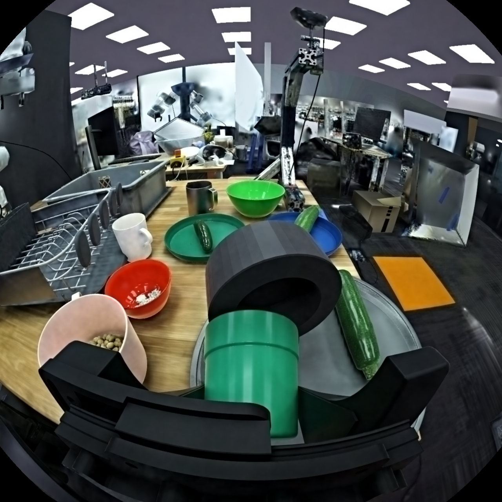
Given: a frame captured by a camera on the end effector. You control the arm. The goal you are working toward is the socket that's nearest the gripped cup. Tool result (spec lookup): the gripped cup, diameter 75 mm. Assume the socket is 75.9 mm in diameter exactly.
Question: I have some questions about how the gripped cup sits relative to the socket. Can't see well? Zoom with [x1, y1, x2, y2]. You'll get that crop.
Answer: [150, 200, 380, 430]
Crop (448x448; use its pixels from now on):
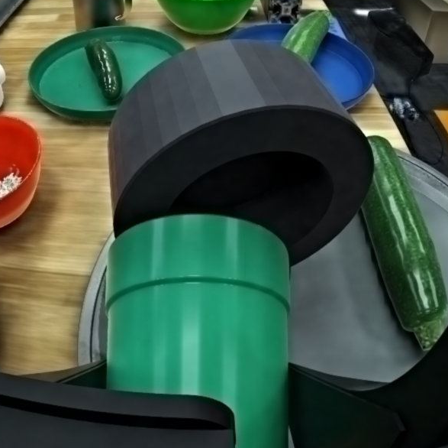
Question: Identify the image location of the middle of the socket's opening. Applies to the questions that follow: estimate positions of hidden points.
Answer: (252, 217)
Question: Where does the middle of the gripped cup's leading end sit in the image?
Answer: (197, 266)
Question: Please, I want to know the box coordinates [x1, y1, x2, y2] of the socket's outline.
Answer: [163, 151, 333, 266]
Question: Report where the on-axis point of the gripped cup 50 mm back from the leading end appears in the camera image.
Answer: (197, 381)
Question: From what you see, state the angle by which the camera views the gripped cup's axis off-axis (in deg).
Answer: 60°
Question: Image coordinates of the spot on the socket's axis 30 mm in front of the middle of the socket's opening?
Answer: (273, 275)
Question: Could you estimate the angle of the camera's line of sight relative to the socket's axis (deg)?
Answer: 55°
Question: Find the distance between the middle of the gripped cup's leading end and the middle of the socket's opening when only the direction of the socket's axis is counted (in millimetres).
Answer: 13 mm
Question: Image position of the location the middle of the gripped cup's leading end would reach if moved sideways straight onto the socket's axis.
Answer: (261, 241)
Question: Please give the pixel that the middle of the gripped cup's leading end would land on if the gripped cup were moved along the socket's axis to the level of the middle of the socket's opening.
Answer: (191, 241)
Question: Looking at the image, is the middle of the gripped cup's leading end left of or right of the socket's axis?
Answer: left
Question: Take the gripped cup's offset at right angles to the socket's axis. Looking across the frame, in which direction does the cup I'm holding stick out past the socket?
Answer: To the left.
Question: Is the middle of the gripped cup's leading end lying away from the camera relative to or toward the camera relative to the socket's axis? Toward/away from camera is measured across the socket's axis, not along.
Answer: away
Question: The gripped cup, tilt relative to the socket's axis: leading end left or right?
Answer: right
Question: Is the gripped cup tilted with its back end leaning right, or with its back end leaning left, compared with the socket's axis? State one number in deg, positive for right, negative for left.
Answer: -12
